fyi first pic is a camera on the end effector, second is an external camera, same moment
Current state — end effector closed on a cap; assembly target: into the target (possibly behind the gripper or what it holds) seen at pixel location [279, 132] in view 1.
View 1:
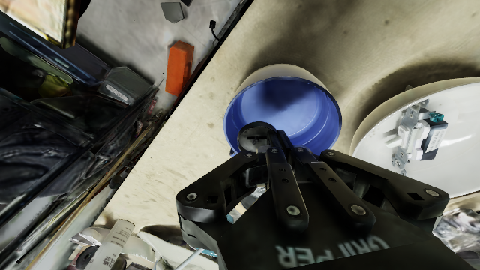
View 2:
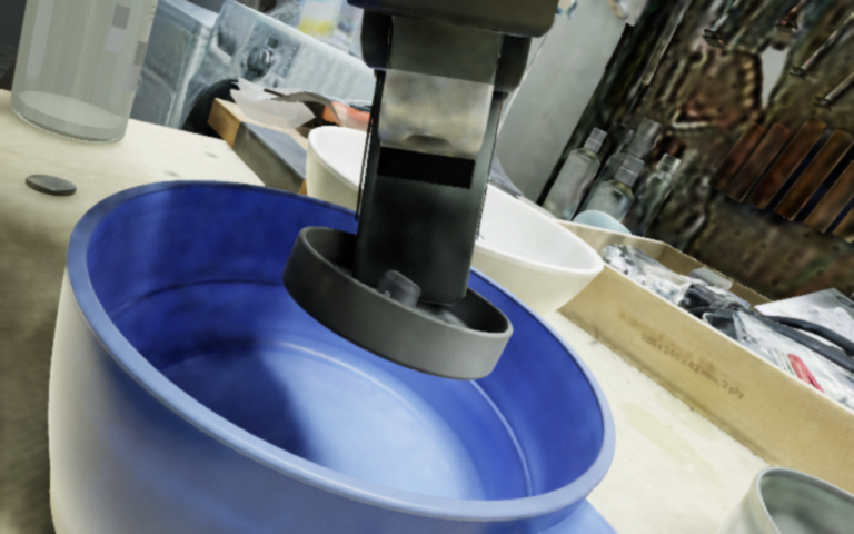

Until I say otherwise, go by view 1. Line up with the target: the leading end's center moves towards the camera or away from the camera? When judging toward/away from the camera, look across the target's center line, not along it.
towards
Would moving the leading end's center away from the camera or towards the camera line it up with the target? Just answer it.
towards
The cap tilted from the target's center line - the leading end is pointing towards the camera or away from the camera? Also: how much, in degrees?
towards, 1°
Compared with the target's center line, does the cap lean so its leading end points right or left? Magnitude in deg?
left, 8°
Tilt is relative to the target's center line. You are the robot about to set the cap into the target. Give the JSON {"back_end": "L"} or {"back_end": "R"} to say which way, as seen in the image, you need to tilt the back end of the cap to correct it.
{"back_end": "L"}
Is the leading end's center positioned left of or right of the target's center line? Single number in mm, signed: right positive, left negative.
-20
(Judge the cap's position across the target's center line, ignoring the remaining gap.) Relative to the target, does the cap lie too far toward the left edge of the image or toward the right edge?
It lies too far toward the left edge.
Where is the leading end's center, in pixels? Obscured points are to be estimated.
(257, 137)
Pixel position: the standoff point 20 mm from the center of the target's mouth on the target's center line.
(279, 146)
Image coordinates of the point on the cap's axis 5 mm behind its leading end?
(258, 141)
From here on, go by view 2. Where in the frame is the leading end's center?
(389, 318)
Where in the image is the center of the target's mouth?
(376, 295)
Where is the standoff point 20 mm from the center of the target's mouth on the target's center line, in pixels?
(415, 209)
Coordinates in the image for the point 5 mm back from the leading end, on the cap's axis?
(401, 292)
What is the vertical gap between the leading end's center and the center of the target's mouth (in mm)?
6 mm
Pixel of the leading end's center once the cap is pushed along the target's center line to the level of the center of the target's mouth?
(376, 345)
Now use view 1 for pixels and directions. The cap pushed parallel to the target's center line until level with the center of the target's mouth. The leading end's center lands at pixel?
(258, 133)
